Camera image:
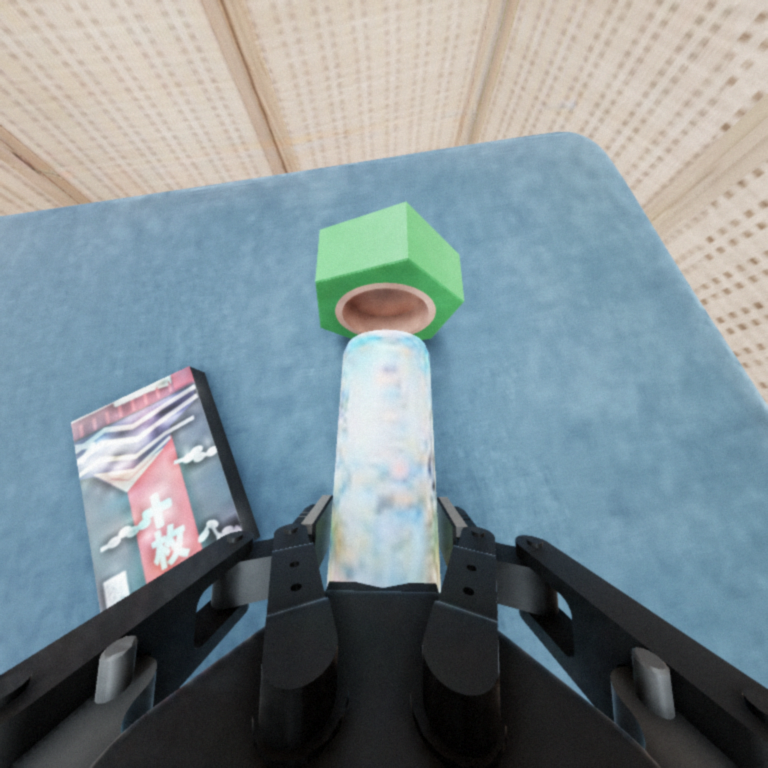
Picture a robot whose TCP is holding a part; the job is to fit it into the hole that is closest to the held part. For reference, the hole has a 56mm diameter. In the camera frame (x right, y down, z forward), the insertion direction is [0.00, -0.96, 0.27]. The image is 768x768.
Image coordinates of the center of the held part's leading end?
(386, 349)
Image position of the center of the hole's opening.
(385, 316)
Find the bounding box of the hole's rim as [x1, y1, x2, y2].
[342, 288, 428, 336]
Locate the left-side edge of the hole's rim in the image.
(342, 316)
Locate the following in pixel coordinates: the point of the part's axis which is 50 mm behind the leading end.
(385, 425)
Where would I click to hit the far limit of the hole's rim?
(385, 336)
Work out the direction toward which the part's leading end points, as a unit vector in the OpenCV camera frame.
[0.01, -0.96, 0.30]
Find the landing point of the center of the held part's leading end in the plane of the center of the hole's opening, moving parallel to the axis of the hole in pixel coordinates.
(386, 321)
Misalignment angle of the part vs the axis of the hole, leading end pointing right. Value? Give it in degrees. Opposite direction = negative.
0.9
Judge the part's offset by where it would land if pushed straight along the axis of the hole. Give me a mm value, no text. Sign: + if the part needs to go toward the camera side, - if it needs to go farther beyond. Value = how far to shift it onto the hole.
6.0
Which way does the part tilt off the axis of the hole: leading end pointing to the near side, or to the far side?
Far side
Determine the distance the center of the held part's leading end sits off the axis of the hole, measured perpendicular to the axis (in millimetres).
6.0 mm
